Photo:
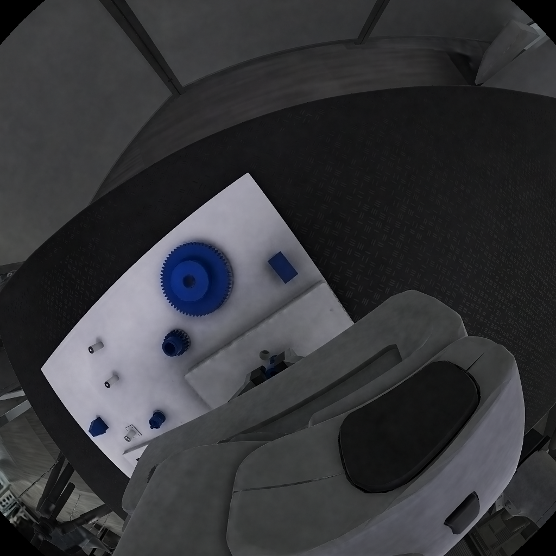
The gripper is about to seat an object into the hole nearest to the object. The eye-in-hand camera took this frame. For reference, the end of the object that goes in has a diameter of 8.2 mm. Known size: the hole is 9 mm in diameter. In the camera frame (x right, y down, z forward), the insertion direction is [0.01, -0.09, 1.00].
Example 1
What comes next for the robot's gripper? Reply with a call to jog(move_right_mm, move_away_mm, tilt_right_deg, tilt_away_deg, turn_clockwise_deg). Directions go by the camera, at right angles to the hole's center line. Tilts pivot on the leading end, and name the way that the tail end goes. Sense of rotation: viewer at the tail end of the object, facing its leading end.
jog(-9.0, -1.6, 1, -1, 0)
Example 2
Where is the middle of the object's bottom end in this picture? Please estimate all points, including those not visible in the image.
(275, 359)
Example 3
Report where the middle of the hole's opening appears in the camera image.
(264, 355)
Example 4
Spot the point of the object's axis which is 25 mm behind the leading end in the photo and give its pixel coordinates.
(274, 373)
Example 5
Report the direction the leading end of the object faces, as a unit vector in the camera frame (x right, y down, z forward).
[0.02, -0.11, 0.99]
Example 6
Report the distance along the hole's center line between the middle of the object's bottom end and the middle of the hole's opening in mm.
2.5 mm
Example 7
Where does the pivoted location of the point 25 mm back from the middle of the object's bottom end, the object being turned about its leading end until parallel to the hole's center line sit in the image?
(274, 373)
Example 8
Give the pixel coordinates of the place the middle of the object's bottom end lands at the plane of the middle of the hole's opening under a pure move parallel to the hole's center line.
(275, 358)
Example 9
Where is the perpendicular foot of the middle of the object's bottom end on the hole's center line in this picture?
(264, 356)
